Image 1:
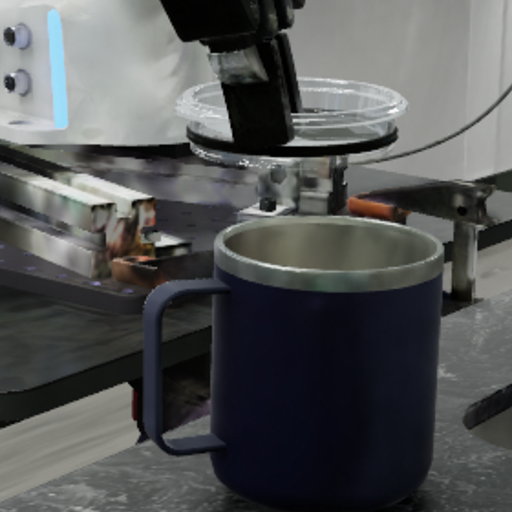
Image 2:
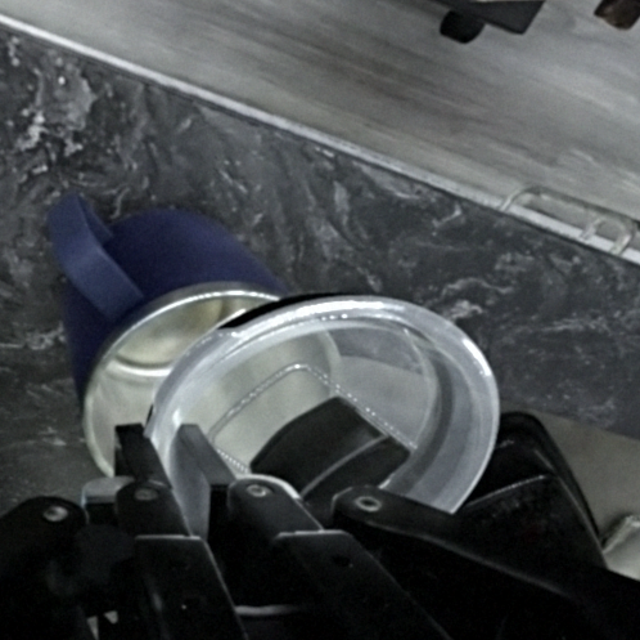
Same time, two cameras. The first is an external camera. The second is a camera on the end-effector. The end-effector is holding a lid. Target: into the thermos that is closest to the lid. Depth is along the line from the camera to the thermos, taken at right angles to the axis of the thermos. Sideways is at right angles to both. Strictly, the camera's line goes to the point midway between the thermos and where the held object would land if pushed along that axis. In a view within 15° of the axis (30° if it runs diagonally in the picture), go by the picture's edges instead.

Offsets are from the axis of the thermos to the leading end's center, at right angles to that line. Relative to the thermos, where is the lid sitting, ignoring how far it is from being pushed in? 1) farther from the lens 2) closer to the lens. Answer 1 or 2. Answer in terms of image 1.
1

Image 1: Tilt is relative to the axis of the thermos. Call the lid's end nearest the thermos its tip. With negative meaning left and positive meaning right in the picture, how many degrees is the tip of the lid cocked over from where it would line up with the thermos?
1.9°

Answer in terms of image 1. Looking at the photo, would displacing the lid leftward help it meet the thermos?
No

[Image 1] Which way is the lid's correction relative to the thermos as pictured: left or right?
Right
